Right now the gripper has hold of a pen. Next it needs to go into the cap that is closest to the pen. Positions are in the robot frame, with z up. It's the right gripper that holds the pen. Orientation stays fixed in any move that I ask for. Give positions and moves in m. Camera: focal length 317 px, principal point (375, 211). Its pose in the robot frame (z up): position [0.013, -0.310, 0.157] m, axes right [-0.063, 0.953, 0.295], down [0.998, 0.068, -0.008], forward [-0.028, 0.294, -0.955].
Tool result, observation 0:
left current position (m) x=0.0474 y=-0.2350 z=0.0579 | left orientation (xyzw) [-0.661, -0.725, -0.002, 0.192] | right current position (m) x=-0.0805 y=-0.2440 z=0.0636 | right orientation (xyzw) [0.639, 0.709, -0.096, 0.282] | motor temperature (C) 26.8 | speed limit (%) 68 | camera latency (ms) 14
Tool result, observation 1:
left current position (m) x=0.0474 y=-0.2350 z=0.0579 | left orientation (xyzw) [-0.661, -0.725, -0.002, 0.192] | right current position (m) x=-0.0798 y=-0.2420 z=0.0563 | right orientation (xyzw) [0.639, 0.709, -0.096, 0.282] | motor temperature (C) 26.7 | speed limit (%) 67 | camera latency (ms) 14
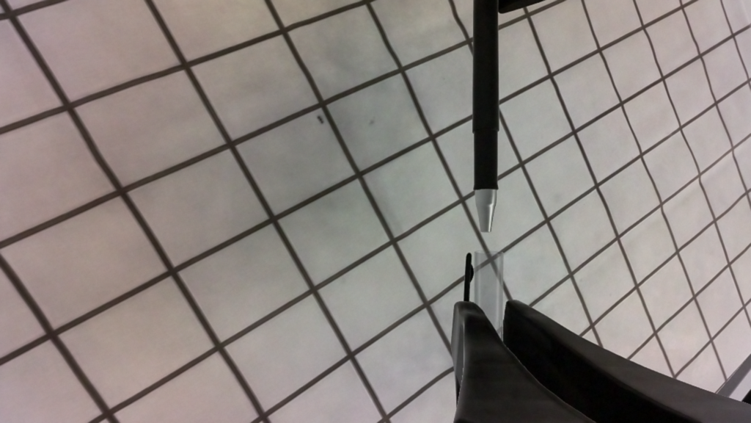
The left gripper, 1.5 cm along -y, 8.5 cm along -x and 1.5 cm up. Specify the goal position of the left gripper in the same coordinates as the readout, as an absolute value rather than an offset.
x=-0.0376 y=-0.2500 z=0.0729
